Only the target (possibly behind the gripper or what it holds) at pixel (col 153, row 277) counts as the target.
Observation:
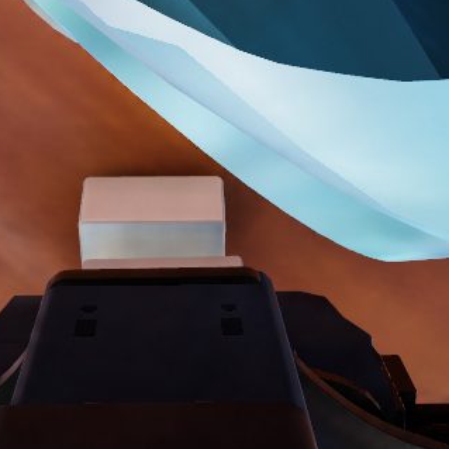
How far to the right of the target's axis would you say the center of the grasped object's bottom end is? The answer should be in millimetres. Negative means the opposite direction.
2
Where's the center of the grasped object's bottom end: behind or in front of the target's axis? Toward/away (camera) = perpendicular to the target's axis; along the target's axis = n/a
Behind
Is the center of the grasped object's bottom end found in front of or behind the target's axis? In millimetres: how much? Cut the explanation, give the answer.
2 mm behind
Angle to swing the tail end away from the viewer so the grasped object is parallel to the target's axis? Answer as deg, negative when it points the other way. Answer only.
21.4
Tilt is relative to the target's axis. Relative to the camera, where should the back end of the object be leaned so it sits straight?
Away from the camera
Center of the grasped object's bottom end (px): (164, 326)
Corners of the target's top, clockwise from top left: (77, 221), (226, 220), (223, 328), (85, 328)
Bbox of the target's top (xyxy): [77, 220, 226, 328]
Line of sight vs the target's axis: 43.0°
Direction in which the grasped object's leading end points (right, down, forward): [-0.02, -0.24, 0.97]
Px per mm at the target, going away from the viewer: 3.6
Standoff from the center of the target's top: 11 mm
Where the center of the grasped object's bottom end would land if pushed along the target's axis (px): (164, 286)
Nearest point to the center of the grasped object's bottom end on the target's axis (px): (152, 316)
